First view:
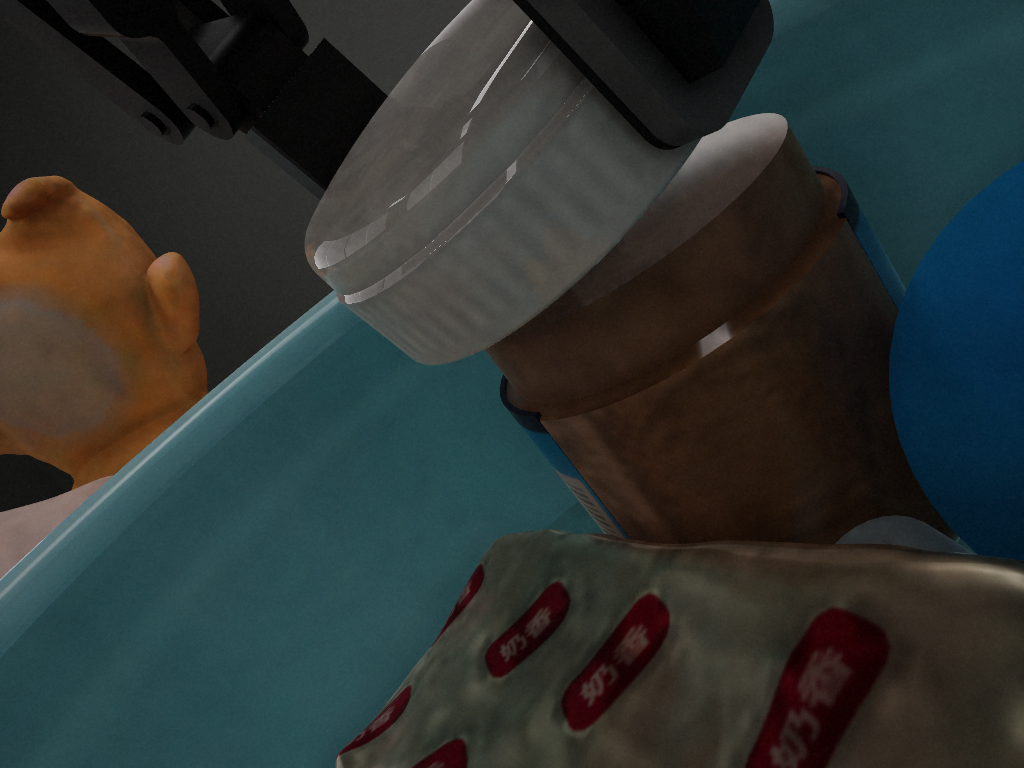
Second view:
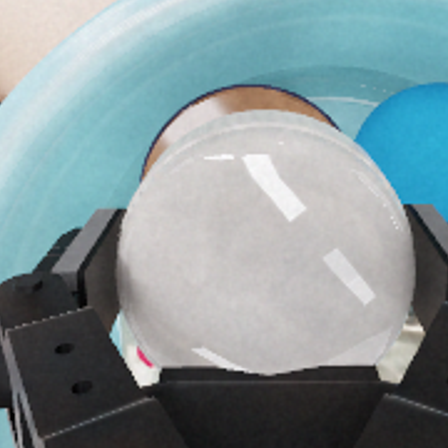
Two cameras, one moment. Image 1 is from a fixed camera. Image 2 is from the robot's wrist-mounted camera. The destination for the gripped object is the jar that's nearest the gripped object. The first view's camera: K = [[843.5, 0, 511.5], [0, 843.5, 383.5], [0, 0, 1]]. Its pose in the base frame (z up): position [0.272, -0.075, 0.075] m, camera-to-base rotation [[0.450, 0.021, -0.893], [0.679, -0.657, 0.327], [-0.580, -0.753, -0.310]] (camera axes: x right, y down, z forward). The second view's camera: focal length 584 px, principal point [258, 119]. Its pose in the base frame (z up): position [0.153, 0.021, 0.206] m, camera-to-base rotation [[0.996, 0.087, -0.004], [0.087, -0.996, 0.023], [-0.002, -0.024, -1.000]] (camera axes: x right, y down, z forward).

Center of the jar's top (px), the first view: [617, 224]
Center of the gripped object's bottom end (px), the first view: [555, 187]
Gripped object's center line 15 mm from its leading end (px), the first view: [486, 119]
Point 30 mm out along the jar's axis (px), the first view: [515, 71]
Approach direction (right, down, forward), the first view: [0.58, 0.75, 0.31]
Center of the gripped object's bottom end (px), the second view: [264, 241]
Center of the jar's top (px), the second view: [249, 200]
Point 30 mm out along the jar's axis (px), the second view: [247, 215]
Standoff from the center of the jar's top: 12.7 mm
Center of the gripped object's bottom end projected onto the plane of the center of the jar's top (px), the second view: [264, 232]
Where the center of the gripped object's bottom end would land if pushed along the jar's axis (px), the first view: [599, 252]
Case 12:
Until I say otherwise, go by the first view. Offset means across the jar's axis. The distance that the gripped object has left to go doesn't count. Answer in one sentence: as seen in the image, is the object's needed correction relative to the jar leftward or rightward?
Its needed correction is rightward.
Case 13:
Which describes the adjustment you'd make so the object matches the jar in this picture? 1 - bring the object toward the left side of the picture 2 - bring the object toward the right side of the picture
2
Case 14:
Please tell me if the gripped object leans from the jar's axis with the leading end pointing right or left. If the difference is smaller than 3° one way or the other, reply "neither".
Right
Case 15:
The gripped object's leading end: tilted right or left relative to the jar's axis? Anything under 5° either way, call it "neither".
Right
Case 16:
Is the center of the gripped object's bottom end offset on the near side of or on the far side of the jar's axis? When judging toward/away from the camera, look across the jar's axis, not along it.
Near side
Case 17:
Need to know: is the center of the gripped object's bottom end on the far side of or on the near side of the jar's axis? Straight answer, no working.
Near side
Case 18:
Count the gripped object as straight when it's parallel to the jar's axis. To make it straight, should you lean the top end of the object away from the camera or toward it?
away
